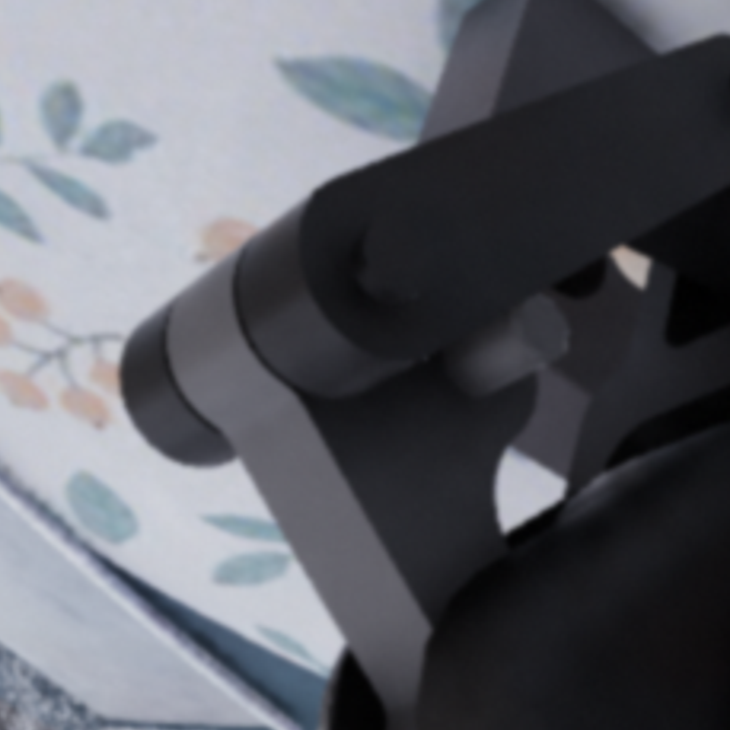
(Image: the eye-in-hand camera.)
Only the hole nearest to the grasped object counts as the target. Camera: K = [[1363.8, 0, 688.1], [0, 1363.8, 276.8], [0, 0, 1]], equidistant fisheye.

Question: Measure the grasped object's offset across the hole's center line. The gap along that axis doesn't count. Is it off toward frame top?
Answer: No
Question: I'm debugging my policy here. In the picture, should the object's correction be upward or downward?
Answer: Upward
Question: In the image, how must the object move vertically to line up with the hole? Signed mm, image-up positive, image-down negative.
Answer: +5.8 mm
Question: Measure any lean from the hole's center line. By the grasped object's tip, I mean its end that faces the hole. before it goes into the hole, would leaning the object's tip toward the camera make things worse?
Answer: yes
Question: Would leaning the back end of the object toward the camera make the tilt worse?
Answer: No
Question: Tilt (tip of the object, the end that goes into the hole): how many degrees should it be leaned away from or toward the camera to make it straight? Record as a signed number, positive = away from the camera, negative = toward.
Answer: 6°
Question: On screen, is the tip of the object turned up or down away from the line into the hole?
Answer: down
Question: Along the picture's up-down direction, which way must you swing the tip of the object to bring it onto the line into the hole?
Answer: Upward
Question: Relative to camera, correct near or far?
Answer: Far
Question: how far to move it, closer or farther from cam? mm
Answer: farther, 4.3 mm
